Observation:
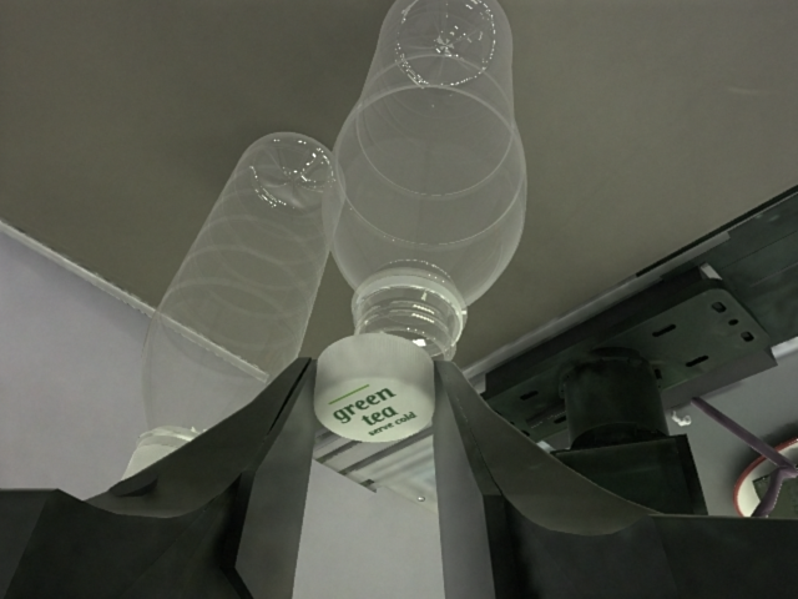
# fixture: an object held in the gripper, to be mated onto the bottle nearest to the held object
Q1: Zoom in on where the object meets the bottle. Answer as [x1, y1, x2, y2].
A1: [260, 290, 490, 520]
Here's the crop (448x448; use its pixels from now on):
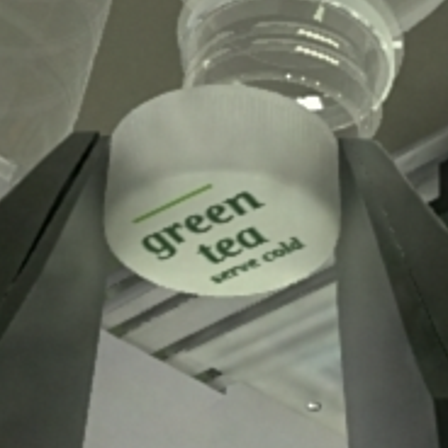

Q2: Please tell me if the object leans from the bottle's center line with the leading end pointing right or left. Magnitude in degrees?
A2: 7° left

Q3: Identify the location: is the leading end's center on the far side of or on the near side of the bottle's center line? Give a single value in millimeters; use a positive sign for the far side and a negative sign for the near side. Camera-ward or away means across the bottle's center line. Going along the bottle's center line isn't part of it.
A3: 3

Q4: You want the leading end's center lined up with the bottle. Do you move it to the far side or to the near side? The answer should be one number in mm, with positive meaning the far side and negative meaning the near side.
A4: -3

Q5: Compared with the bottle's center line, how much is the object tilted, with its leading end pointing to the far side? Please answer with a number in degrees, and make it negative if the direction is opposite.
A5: 0

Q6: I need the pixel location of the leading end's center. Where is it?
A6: (224, 158)

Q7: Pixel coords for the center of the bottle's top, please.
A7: (276, 135)

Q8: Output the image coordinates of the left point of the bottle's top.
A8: (183, 121)

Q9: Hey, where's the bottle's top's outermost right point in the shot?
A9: (370, 150)

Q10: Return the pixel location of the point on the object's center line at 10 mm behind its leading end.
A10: (222, 221)

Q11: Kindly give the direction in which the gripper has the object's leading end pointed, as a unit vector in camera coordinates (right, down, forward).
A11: [0.00, -0.72, 0.70]

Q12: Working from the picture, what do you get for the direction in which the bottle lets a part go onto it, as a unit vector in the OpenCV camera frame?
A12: [0.11, -0.70, 0.70]

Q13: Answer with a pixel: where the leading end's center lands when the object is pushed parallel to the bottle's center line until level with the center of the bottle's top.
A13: (227, 140)

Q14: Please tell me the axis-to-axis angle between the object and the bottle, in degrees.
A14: 7
